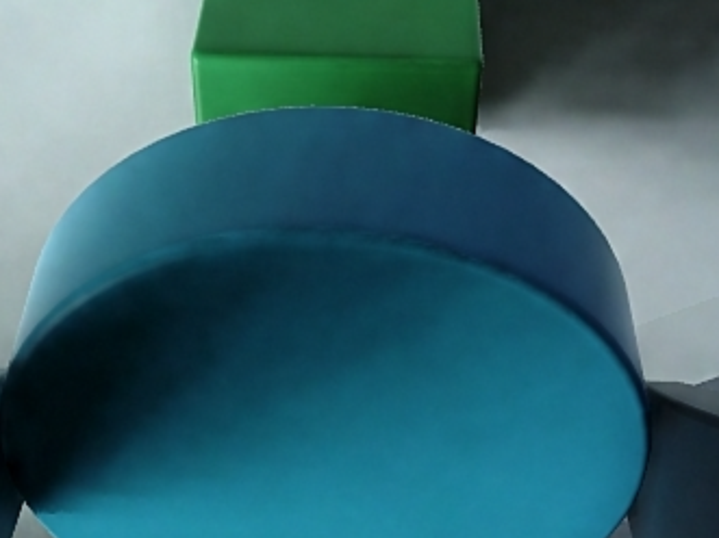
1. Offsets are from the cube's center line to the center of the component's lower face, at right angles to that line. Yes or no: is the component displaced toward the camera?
No
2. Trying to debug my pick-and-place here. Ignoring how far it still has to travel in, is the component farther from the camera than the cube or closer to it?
Farther
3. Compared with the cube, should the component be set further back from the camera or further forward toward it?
Further forward
